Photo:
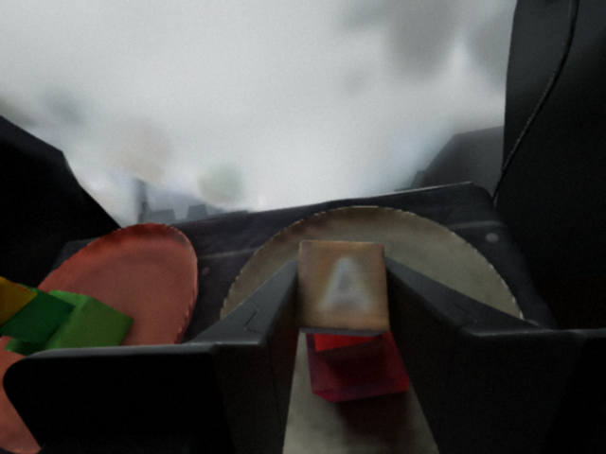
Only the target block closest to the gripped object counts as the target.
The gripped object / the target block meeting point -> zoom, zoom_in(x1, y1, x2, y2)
zoom_in(240, 240, 410, 410)
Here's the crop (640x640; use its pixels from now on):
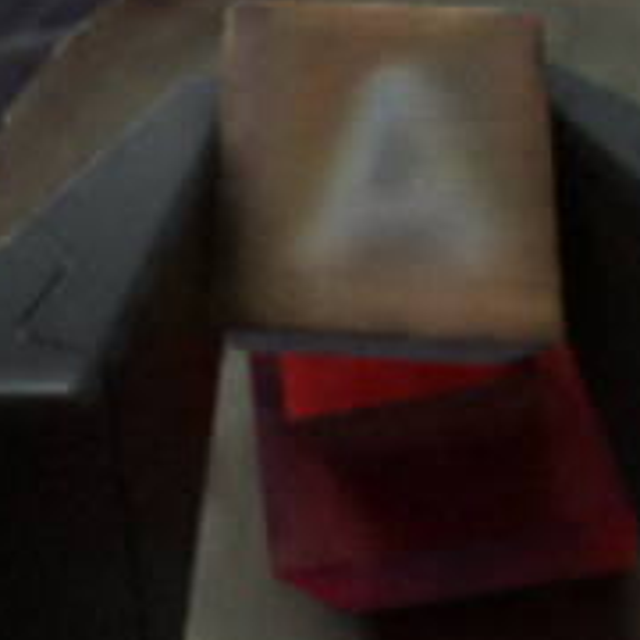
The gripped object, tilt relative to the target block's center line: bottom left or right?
Left
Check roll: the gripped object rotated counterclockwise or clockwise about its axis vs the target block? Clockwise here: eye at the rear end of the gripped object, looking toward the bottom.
Clockwise
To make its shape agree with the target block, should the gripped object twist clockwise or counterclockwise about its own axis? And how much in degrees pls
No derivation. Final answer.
Counterclockwise, 12°
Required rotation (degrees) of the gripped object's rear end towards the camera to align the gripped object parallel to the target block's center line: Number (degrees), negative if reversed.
-16
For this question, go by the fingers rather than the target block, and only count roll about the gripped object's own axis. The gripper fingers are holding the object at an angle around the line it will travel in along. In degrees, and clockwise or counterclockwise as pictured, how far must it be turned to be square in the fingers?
5 degrees, counterclockwise
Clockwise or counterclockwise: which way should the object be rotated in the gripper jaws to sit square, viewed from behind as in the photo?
Counterclockwise
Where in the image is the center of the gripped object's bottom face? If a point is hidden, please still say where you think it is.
(365, 218)
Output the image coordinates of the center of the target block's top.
(385, 273)
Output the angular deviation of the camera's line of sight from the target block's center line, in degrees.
22°
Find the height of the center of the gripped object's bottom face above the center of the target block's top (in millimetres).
16.9 mm
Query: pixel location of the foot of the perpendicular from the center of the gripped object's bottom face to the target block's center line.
(364, 218)
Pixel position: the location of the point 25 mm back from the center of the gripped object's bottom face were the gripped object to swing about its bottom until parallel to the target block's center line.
(322, 111)
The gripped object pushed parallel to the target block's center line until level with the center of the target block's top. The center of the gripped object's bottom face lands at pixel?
(386, 273)
